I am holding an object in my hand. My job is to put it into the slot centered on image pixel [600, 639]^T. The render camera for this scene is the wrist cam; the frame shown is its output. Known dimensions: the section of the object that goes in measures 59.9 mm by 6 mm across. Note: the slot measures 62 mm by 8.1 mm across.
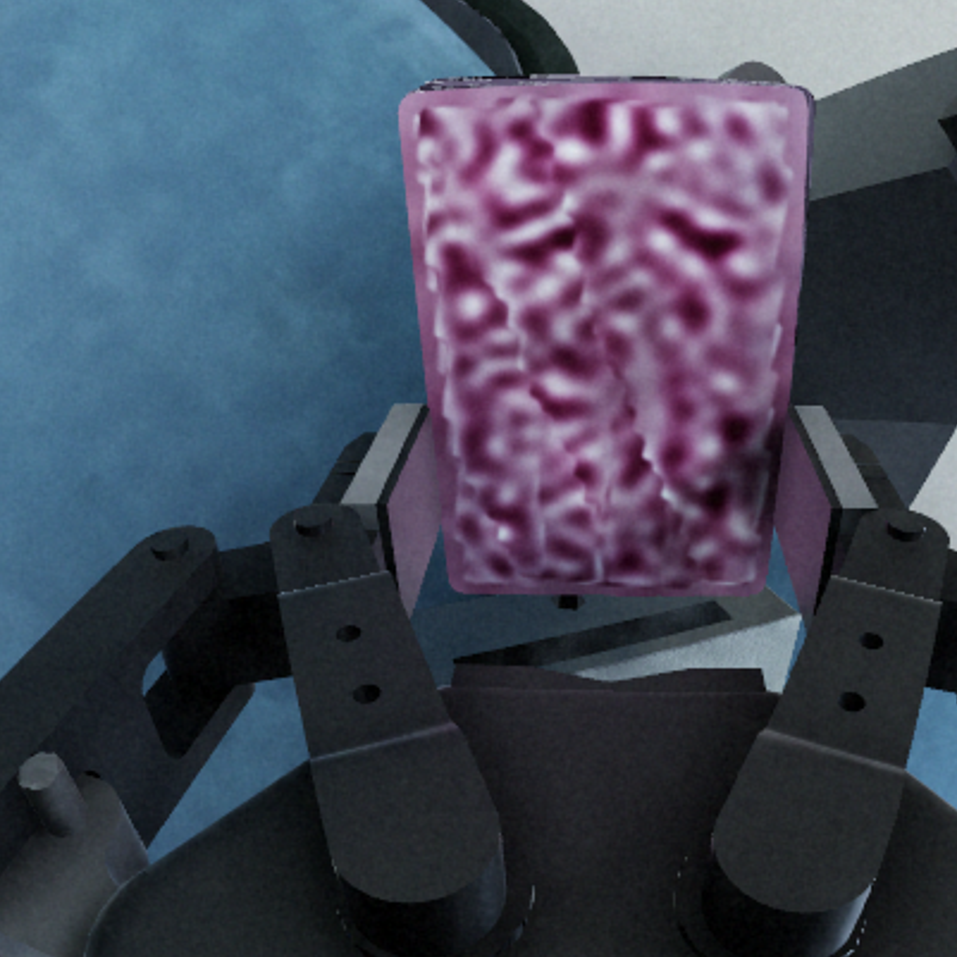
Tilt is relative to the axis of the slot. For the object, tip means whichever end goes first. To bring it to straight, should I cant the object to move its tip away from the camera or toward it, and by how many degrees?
Tip toward the camera, 6°
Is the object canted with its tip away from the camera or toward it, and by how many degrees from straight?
Tip away from the camera, 6°
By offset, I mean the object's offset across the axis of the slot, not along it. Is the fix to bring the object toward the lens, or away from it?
Away from the lens, 5.5 mm.
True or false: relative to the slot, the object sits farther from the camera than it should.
False
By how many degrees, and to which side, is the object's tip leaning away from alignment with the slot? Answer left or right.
3 degrees, right
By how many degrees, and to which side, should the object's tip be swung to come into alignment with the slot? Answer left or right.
3 degrees, left
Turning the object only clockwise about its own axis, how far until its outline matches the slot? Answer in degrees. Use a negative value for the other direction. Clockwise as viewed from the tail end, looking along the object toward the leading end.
-28
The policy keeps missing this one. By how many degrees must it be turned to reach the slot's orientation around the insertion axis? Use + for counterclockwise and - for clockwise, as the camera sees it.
28°
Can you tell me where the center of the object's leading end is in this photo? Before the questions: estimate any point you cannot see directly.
[606, 587]
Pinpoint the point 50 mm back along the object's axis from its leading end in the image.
[611, 337]
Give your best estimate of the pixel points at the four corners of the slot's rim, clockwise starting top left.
[449, 659], [714, 599], [734, 618], [463, 683]
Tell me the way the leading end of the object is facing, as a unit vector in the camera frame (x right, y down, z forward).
[0.05, 0.85, 0.53]
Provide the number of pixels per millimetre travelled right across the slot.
4.9
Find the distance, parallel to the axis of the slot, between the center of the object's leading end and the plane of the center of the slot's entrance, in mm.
16.0 mm
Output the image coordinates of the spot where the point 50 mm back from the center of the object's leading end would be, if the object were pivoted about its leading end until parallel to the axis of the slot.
[630, 328]
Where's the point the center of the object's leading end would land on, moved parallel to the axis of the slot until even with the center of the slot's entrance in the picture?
[599, 655]
